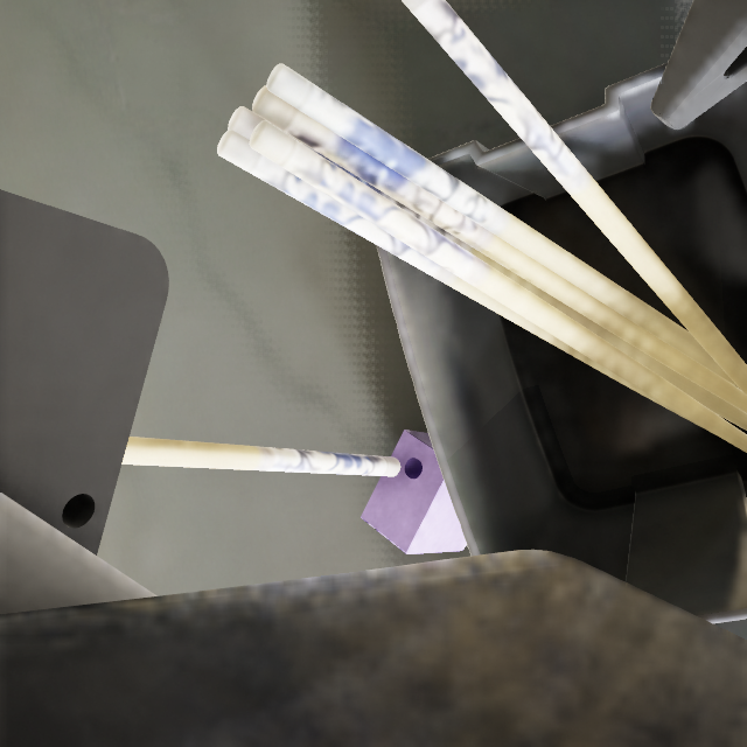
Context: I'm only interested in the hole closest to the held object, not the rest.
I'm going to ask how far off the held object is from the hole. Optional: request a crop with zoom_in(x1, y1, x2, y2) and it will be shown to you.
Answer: zoom_in(320, 410, 440, 530)
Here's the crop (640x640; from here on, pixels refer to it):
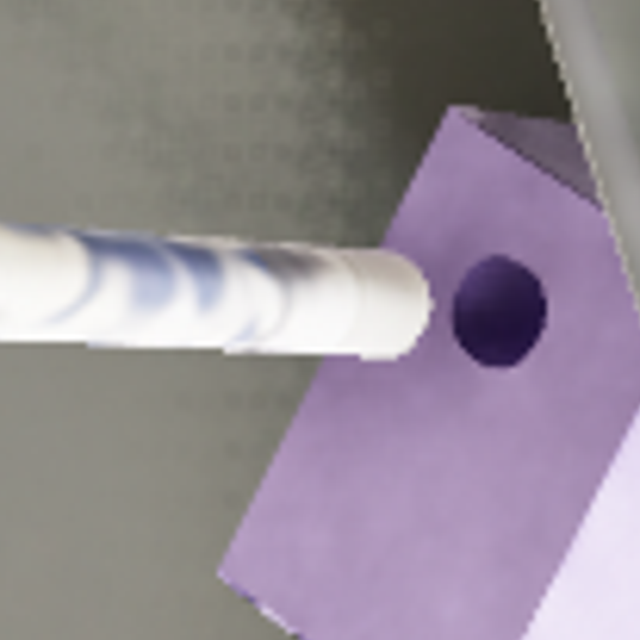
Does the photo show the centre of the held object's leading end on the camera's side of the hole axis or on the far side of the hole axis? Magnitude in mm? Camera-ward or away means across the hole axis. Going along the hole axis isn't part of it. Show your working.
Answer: Leading end at [394, 304], hole at [498, 312]
Gap along the axis ≈ 2.4 mm
Pushed straight in, it lands at [413, 306]
Its miss has a component of 85.5 px away from the camera
Scale that way ≈ 11.56 px/mm
Offset = 85.5 / 11.56 = 7.4 mm
Final answer: 7.4 mm to the far side
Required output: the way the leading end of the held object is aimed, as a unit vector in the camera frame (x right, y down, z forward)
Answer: [0.59, 0.13, 0.80]
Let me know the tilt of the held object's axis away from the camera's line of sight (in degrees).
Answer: 35
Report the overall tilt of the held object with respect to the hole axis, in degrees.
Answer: 1
